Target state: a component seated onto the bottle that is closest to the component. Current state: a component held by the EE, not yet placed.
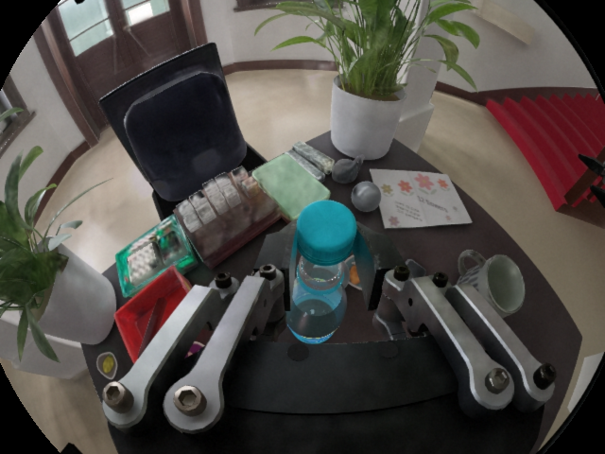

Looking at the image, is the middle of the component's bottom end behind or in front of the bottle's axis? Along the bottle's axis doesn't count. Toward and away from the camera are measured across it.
behind
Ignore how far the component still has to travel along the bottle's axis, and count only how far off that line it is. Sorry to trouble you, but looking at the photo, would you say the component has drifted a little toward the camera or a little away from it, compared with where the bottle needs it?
away
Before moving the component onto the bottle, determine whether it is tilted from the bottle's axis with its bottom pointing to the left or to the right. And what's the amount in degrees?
0 deg
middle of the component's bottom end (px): (324, 239)
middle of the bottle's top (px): (322, 262)
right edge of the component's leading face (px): (353, 243)
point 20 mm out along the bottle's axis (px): (324, 246)
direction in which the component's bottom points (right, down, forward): [0.02, 0.50, 0.86]
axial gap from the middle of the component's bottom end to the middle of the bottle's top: 7.4 mm
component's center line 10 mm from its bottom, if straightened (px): (326, 229)
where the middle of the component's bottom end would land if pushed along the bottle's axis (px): (324, 245)
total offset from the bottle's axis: 11.1 mm
